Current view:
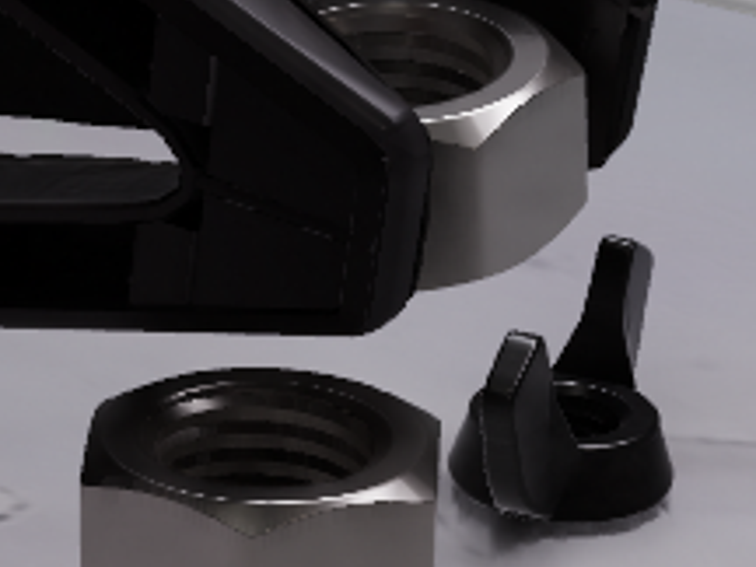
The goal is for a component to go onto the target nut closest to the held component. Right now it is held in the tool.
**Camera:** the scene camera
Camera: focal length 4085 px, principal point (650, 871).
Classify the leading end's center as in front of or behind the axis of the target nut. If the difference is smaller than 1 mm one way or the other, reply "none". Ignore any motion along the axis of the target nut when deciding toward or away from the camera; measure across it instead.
Behind

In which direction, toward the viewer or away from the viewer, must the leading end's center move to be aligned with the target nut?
Toward

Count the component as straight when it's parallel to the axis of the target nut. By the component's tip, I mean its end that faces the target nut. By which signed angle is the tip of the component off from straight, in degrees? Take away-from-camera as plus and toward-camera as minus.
+5°

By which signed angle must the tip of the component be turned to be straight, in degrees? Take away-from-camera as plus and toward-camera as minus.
-5°

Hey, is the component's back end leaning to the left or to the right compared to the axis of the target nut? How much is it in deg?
5° left

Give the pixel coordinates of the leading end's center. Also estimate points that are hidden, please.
(392, 220)

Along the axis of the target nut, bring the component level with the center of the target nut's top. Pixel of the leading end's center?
(385, 368)

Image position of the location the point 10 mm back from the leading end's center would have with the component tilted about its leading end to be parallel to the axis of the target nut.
(398, 78)

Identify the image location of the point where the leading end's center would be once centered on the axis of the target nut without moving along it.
(273, 278)
